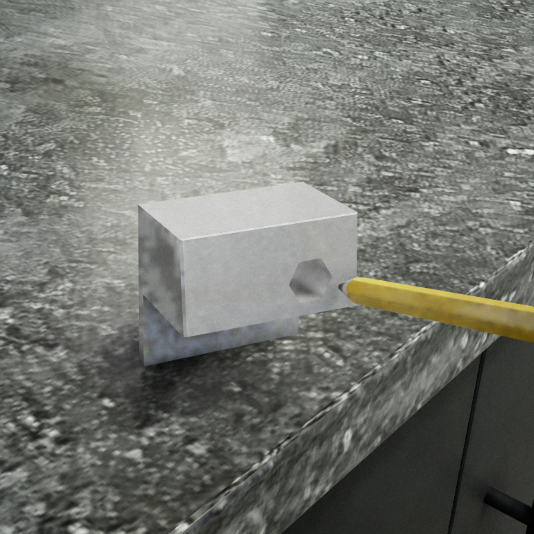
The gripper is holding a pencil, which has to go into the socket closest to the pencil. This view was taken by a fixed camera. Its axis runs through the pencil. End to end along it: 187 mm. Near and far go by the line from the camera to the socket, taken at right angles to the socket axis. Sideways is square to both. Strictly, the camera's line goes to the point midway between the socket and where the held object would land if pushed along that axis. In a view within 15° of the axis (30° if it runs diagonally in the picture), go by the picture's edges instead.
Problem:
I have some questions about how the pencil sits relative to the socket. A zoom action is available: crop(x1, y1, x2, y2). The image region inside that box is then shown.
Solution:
crop(270, 210, 430, 370)
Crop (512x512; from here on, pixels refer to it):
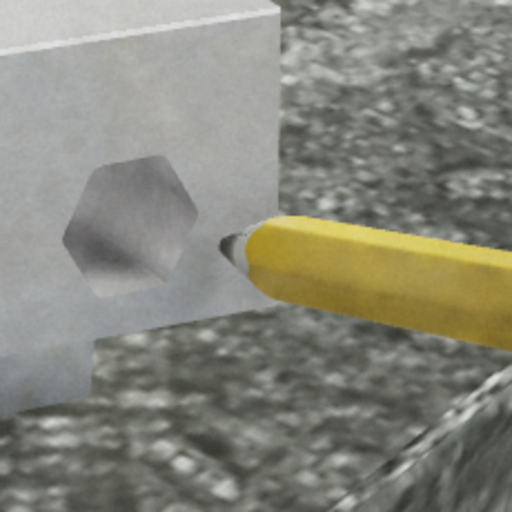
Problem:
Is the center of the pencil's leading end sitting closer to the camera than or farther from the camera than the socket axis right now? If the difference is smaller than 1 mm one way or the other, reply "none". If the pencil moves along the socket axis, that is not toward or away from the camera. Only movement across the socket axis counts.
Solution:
Farther
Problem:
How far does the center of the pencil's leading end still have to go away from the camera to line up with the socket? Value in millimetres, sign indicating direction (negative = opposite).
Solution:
-8
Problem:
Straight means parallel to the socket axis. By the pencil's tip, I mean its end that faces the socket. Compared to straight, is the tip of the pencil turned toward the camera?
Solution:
No
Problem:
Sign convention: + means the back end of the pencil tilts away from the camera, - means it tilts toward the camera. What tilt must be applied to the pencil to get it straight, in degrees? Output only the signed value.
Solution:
+9
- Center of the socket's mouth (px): (130, 226)
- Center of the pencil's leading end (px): (226, 245)
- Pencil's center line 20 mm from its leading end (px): (334, 266)
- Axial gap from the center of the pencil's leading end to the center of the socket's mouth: 2 mm
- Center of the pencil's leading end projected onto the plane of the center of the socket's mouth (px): (215, 238)
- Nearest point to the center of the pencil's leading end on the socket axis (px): (141, 233)
